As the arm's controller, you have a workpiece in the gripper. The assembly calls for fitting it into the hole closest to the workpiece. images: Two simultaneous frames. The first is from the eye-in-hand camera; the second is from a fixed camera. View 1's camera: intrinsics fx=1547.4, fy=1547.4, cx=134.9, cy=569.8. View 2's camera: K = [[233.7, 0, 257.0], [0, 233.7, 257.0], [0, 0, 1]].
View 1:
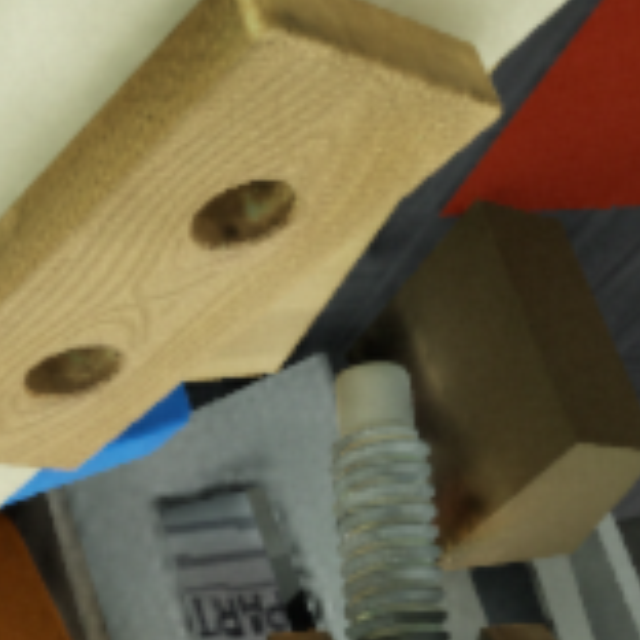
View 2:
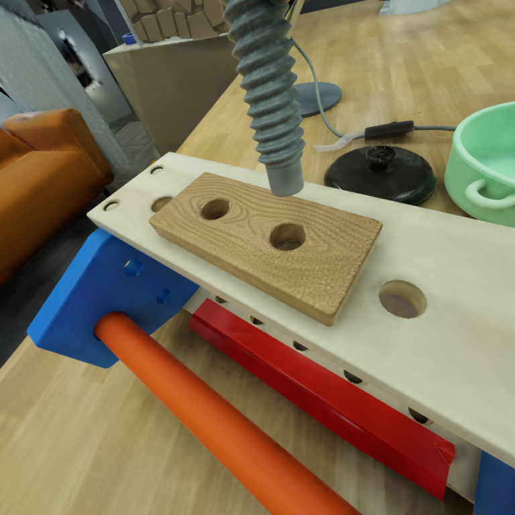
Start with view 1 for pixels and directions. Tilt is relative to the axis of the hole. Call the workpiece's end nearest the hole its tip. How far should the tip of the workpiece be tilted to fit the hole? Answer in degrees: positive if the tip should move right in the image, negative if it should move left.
-13°

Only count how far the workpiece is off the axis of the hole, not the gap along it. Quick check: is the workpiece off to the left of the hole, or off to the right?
It's off to the right.

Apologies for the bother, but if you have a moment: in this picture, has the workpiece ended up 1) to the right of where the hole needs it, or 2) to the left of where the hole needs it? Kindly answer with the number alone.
1
